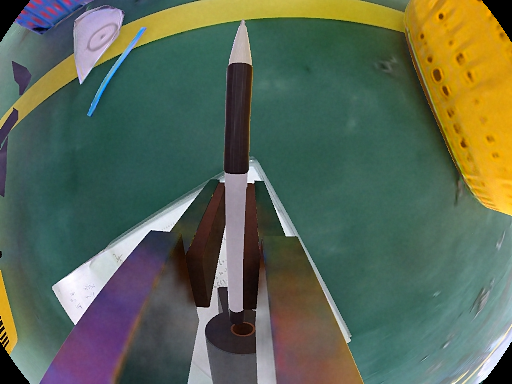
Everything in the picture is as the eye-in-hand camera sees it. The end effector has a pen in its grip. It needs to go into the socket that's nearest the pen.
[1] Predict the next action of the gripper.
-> Tilt the pen's rear end 16° to the far side, pivoting on its leading end. Shift the pen 3.1 mm right. Then push it straight in.
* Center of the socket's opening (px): (242, 328)
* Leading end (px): (237, 320)
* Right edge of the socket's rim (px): (253, 328)
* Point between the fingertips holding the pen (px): (236, 200)
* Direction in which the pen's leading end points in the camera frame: [-0.04, 0.96, 0.29]
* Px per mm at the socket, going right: 1.8
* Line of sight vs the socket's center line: 50°
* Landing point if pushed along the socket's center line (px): (237, 329)
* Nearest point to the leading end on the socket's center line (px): (242, 319)
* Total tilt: 16°
